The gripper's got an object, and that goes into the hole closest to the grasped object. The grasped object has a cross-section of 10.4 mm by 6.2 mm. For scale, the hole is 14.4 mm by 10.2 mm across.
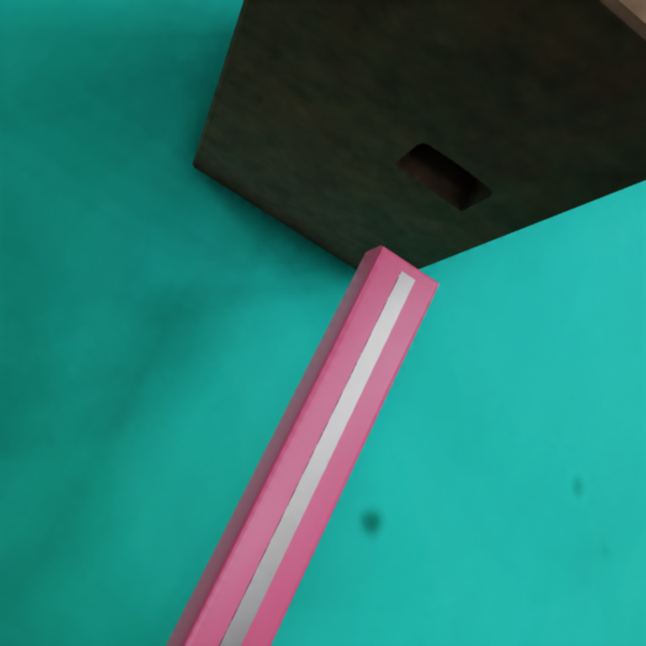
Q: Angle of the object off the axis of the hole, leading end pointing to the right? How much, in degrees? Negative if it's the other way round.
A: 0
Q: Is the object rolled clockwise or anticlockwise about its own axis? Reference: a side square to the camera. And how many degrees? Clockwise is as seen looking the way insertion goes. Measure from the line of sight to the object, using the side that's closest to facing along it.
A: clockwise, 21°
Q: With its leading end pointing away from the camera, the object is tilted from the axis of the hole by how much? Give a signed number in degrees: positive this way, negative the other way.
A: 0
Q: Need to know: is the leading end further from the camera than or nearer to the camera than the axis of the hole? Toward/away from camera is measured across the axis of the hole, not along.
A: nearer
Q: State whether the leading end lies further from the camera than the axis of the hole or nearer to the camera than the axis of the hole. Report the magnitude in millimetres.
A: nearer, 5.3 mm
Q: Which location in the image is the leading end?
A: (403,267)
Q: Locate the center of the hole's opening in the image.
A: (443,178)
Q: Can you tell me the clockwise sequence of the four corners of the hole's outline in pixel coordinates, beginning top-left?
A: (393,164), (423,139), (497,192), (461,211)
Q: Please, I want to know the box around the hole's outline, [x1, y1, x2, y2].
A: [393, 139, 497, 211]
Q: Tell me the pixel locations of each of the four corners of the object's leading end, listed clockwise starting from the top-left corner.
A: (365,252), (383,243), (442,282), (421,288)
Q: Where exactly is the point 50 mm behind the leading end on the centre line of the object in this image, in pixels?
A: (238,608)
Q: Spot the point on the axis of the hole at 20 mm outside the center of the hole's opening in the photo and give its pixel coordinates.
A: (392,283)
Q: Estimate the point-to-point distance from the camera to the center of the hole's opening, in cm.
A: 9.9 cm
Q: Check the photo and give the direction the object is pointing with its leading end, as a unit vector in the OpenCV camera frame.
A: [0.44, -0.87, 0.24]
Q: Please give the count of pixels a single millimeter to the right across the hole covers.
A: 6.2
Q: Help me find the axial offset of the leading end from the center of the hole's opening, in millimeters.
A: 19.1 mm
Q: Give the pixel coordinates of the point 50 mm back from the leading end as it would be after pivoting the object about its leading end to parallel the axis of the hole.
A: (235,607)
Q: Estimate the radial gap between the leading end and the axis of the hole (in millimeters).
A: 5.3 mm
